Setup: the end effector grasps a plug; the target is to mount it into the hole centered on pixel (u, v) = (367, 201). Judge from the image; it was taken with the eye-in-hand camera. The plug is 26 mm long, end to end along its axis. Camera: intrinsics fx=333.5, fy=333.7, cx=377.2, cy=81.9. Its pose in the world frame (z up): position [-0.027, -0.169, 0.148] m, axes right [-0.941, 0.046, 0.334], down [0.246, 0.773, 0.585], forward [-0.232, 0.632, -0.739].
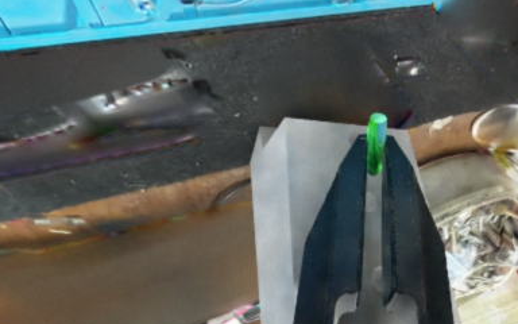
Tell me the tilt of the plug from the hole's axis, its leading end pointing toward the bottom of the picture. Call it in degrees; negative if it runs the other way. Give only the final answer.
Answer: +30
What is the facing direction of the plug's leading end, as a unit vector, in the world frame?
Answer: [0.18, 0.98, 0.08]
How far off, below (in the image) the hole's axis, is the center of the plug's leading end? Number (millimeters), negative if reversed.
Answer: -8.7
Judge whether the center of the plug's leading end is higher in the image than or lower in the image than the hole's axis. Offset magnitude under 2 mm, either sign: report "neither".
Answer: Higher
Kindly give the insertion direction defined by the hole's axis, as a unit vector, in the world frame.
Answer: [0.48, 0.82, -0.32]
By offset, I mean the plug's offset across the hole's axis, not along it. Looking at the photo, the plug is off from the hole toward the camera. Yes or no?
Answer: Yes
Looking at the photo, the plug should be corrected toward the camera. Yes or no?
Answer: No
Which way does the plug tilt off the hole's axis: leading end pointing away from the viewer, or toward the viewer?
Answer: Away
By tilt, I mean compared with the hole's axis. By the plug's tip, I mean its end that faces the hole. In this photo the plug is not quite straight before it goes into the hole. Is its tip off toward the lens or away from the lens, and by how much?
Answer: Away from the lens, 8°
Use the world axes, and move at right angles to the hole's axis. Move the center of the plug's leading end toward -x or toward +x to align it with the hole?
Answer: -x
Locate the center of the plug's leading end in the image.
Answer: [373, 171]
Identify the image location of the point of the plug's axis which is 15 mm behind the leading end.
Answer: [376, 142]
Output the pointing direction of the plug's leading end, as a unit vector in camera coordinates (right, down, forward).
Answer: [-0.10, 0.85, 0.52]
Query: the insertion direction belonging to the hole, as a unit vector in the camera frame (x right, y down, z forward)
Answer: [-0.52, 0.56, 0.64]
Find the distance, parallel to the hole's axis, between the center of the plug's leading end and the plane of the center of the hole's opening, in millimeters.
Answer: 25.5 mm
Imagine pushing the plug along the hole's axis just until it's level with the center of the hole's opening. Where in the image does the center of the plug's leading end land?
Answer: [343, 194]
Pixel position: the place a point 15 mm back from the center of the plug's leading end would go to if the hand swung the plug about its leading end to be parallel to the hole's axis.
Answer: [394, 155]
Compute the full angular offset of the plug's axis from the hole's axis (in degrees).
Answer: 31
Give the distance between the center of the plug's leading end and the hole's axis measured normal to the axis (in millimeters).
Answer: 12.5
